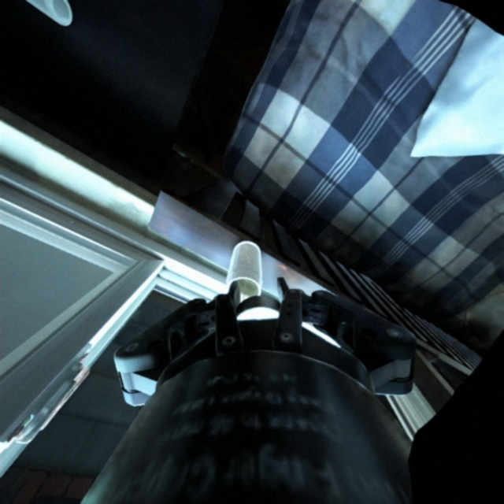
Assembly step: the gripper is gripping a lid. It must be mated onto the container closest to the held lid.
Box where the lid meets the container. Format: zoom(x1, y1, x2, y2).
zoom(200, 240, 310, 350)
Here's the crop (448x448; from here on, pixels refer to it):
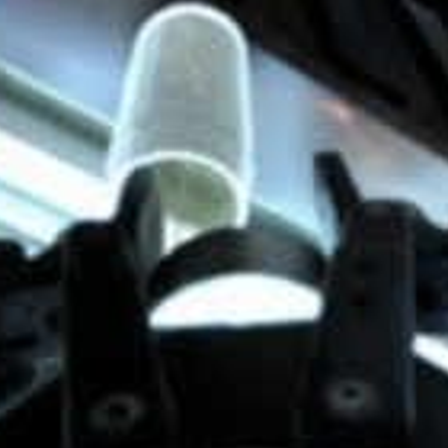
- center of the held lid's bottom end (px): (243, 302)
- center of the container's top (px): (177, 207)
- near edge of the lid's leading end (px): (248, 224)
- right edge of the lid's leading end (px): (343, 305)
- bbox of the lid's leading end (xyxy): [144, 224, 343, 371]
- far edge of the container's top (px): (177, 259)
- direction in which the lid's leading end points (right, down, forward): [0.01, -0.44, 0.90]
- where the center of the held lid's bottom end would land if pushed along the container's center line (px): (239, 194)

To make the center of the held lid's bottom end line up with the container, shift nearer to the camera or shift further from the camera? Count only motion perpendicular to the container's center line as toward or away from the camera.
further

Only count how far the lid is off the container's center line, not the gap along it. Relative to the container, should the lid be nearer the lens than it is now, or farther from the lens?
Farther

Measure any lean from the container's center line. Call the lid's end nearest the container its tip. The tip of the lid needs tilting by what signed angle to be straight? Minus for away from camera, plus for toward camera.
+3°

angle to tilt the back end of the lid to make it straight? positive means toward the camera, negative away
-3°

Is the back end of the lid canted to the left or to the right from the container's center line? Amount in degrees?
0°

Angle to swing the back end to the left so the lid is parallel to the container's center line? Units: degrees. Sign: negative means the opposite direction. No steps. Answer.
0
